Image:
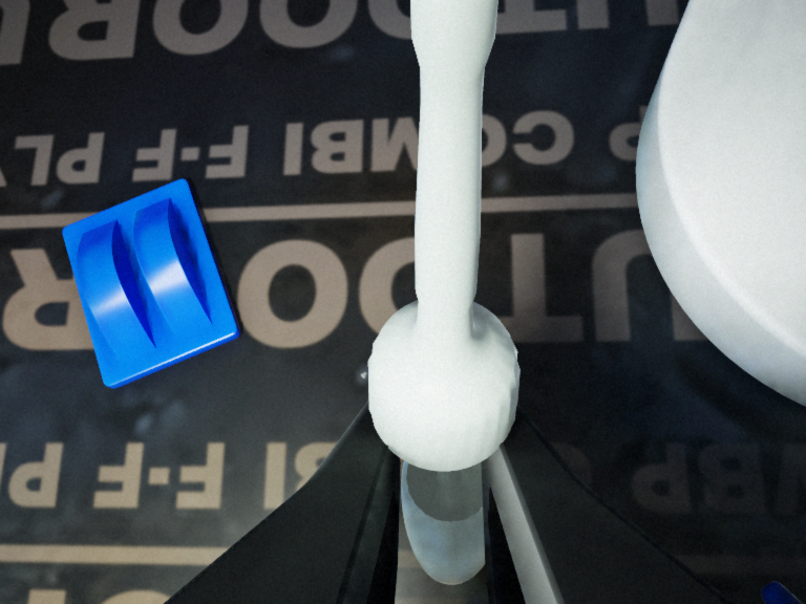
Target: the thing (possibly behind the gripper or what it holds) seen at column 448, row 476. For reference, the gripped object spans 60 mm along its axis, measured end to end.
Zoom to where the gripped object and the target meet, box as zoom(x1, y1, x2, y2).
zoom(290, 300, 540, 550)
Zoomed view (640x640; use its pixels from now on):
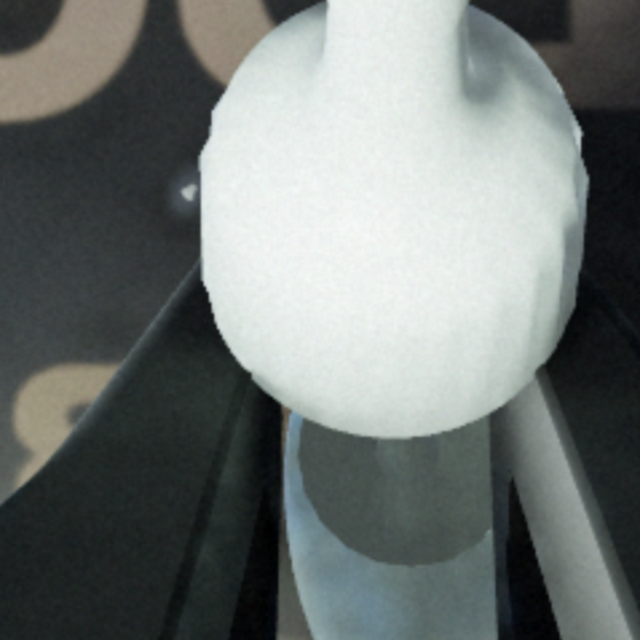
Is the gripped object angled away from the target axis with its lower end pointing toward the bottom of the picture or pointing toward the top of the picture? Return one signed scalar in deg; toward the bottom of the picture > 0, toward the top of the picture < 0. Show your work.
Lower end at (390, 260)
20 mm back along its center line: (396, 50)
If it were straight, that would be at (360, 182)
The difference has a component of 135.6 px toward the top of the picture
At about 24.91 px/mm, that's 135.6 / 24.91 = 5.4 mm
Its top leans asin(5.4 / 20) = 16° that way, so its lower end points toward the bottom of the picture
Answer: 16
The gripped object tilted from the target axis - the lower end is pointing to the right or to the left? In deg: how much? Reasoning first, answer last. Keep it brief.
Lower end at (390, 260)
20 mm back along its center line: (396, 50)
If it were straight, that would be at (360, 182)
The difference has a component of 36.6 px to the right
At about 25.5 px/mm, that's 36.6 / 25.5 = 1.4 mm
Its top leans asin(1.4 / 20) = 4° that way, so its lower end points to the left
Answer: left, 4 degrees
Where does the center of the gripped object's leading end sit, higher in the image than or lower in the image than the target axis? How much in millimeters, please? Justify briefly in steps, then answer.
Lower end at (390, 260), target at (406, 449)
Gap along the axis ≈ 26.3 mm
Pushed straight on, it lands at (415, 326)
Its miss has a component of 123.6 px toward the top of the picture
Scale that way ≈ 16.67 px/mm
Offset = 123.6 / 16.67 = 7.4 mm
Answer: higher, 7.4 mm
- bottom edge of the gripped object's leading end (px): (393, 442)
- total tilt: 16 degrees
